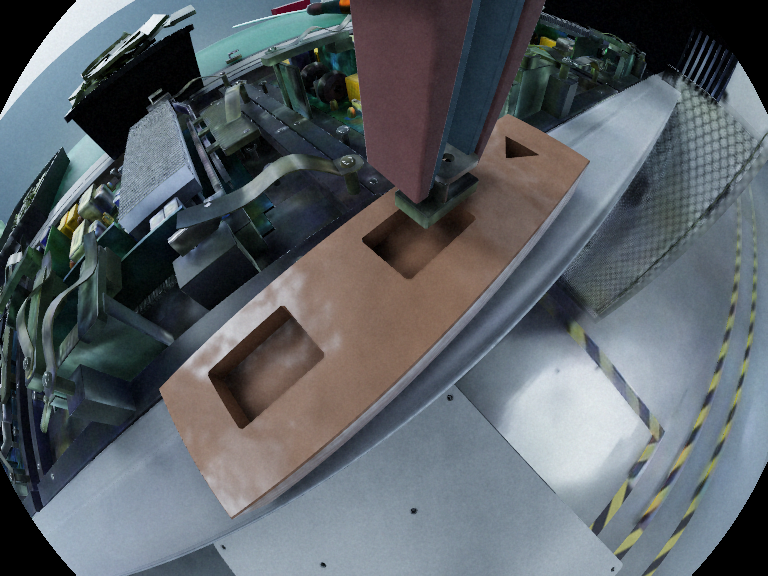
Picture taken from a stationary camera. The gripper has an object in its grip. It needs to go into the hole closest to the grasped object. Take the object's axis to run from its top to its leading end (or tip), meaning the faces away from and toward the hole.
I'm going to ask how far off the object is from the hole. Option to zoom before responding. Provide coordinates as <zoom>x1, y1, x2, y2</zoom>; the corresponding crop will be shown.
<zoom>320, 110, 550, 340</zoom>
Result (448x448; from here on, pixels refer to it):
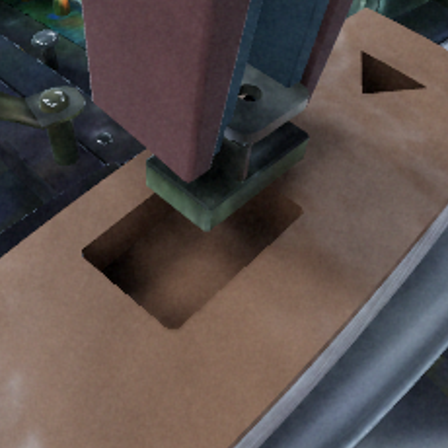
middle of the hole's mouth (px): (195,229)
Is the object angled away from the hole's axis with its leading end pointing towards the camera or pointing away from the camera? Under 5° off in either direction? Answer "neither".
neither
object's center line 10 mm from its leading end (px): (234,120)
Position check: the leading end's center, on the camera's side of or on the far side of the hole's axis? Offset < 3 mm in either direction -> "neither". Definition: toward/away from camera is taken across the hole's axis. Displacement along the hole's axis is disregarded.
far side
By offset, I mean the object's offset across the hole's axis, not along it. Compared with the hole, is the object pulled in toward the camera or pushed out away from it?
Pushed out
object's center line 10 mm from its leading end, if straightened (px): (231,118)
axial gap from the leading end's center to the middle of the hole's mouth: 2.4 mm
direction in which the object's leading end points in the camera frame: [0.04, 0.43, 0.90]
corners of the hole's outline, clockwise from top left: (77,252), (212,149), (306,210), (172,333)
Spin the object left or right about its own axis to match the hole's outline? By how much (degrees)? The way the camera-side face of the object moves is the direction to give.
right, 2°
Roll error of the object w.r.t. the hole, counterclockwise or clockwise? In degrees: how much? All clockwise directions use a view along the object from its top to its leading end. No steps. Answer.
clockwise, 2°
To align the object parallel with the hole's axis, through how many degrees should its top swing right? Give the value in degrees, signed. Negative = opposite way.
-3
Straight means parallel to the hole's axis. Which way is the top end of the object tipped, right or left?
It's tipped right.
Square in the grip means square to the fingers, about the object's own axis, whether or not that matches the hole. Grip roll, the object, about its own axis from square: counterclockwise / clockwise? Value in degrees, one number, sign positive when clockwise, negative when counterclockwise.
-1
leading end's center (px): (227,168)
